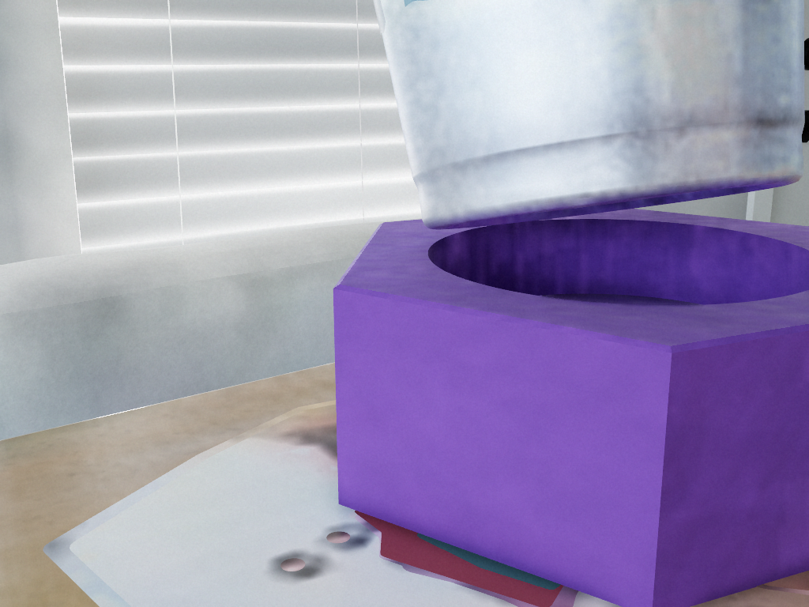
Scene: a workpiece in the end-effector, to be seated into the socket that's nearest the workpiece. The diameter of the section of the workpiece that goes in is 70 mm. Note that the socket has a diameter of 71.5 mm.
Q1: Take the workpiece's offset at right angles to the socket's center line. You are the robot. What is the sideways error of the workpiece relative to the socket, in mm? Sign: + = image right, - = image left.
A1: -3 mm

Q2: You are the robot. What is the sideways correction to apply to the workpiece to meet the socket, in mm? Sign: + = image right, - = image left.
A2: +3 mm

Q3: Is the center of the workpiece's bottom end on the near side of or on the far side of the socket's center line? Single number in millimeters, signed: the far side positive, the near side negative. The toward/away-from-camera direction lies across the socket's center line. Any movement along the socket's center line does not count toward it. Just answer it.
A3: -1

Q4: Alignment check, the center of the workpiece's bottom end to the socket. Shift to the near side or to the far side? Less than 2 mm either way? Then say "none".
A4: none

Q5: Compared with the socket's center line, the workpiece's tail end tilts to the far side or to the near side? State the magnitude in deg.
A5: Far side, 11 degrees

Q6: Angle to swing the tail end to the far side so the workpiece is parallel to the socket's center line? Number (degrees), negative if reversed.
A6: -11
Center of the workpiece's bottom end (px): (606, 208)
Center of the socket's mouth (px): (620, 253)
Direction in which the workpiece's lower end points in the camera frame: [0.12, 0.99, 0.05]
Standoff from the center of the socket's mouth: 9 mm
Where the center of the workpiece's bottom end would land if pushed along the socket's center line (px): (603, 254)
